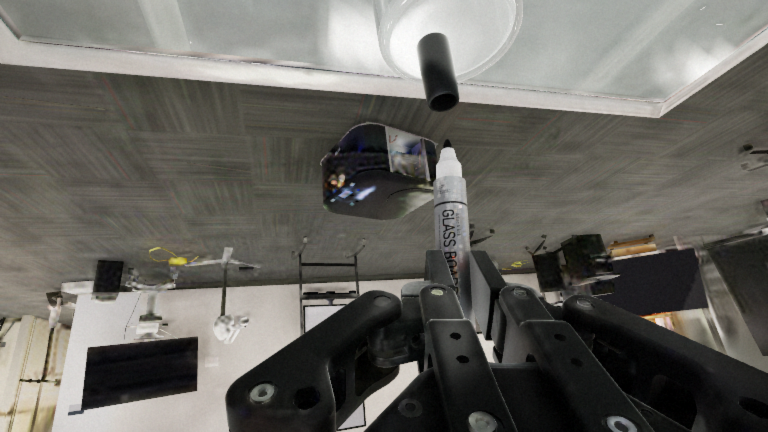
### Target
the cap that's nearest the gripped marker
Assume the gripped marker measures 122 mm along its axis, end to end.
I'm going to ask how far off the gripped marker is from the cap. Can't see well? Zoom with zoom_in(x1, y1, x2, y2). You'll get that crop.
zoom_in(370, 80, 510, 220)
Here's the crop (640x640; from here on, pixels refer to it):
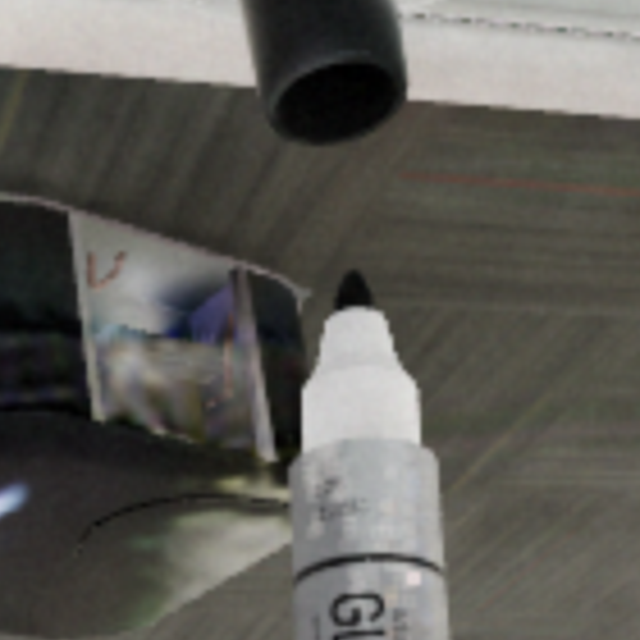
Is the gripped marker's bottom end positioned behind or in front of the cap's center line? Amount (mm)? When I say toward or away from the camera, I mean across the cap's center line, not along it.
behind, 9.6 mm
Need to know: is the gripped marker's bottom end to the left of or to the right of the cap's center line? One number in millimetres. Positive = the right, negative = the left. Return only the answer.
-1.8
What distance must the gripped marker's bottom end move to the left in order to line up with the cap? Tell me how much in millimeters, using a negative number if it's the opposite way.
-1.8
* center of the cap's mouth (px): [336, 102]
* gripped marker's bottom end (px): [352, 272]
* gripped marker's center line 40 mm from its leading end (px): [369, 607]
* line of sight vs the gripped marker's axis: 58.8°
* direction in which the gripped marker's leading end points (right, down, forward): [0.01, -0.94, 0.34]
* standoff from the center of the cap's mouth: 15.7 mm
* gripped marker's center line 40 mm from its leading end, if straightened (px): [414, 602]
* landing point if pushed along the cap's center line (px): [330, 155]
